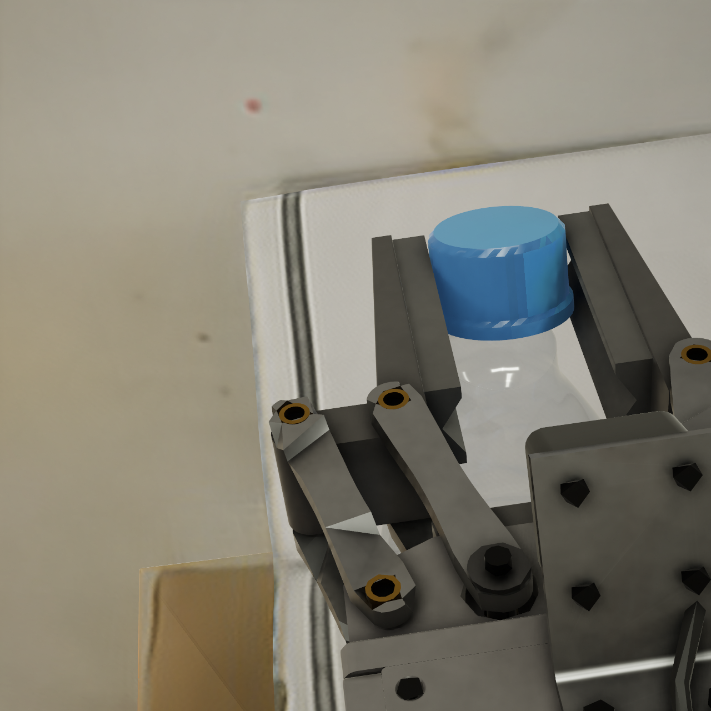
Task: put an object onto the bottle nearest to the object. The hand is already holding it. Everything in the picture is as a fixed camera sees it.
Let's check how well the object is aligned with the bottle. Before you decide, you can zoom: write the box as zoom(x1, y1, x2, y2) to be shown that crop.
zoom(360, 210, 630, 480)
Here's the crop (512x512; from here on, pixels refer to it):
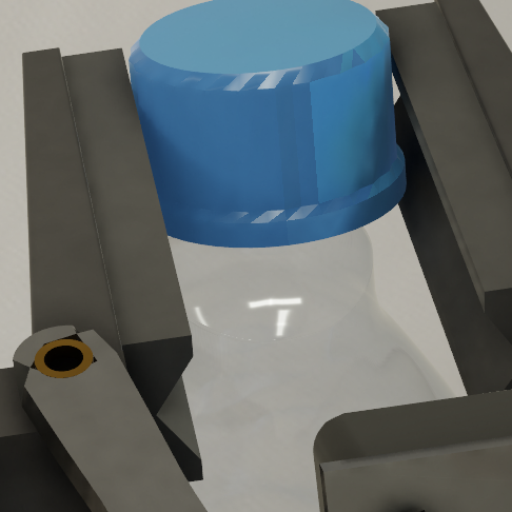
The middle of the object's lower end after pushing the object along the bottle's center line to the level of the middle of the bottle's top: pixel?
(273, 230)
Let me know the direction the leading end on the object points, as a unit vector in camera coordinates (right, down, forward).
[0.12, 0.90, 0.41]
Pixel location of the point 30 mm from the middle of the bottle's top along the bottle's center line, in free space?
(251, 79)
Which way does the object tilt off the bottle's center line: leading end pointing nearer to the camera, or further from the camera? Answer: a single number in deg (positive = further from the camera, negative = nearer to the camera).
-22
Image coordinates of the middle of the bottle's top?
(266, 259)
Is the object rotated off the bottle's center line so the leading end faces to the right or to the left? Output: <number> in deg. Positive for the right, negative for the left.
0
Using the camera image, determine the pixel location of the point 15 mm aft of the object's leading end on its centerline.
(261, 77)
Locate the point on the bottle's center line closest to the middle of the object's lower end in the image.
(263, 221)
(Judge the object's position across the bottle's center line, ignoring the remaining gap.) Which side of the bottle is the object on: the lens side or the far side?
the far side
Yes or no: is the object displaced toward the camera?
No
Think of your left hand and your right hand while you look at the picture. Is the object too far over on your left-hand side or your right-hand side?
It's too far over on the right-hand side.
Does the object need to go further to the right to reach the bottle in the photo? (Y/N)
N
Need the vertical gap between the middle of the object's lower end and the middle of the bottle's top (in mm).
6.7
